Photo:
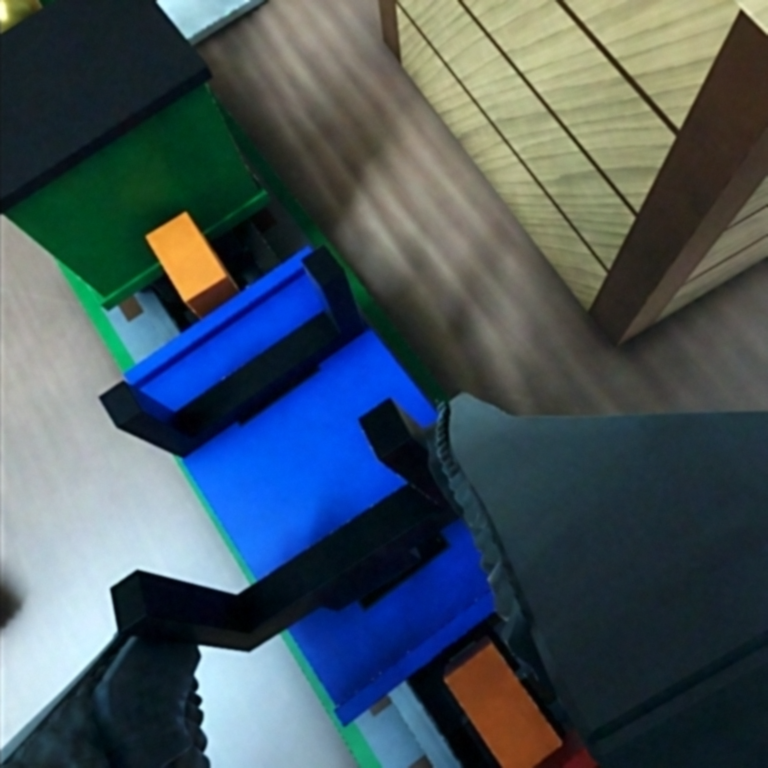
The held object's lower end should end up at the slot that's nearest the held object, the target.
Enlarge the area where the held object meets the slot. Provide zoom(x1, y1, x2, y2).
zoom(240, 430, 530, 720)
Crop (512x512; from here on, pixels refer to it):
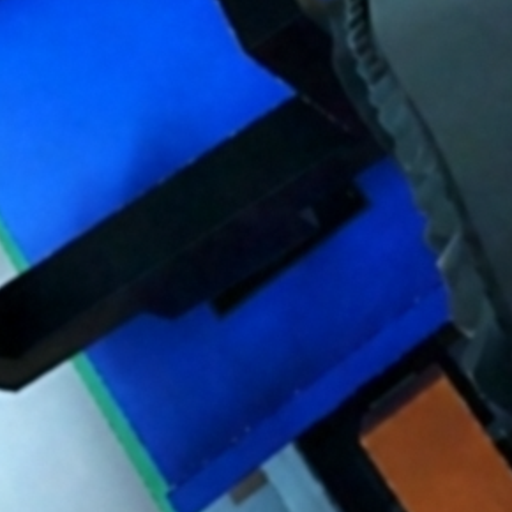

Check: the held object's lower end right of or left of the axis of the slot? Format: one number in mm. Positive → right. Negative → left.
-1.8

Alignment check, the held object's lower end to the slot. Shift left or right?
Right

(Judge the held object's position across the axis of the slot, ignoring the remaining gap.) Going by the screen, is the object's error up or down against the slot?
The error is down on the screen.

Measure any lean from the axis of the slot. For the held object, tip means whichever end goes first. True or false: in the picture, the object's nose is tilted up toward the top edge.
False

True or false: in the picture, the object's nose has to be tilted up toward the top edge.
True

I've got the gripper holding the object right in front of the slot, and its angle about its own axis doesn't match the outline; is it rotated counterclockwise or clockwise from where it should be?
It's rotated 7° clockwise from where it should be.

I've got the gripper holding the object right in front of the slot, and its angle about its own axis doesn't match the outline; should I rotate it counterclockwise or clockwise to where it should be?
Rotate it 7° counterclockwise.

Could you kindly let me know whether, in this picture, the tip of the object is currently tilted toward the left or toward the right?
The tip is tilted toward the right.

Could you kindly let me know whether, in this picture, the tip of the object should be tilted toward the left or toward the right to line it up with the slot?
The tip should be tilted toward the left.
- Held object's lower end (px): [240, 247]
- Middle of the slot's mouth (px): [269, 223]
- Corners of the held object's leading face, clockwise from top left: [160, 263], [297, 174], [325, 231], [183, 321]
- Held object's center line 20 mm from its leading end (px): [154, 210]
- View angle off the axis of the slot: 5°
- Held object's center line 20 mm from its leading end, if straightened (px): [219, 243]
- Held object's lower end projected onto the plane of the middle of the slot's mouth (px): [254, 250]
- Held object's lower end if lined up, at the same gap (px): [257, 217]
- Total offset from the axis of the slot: 3.8 mm
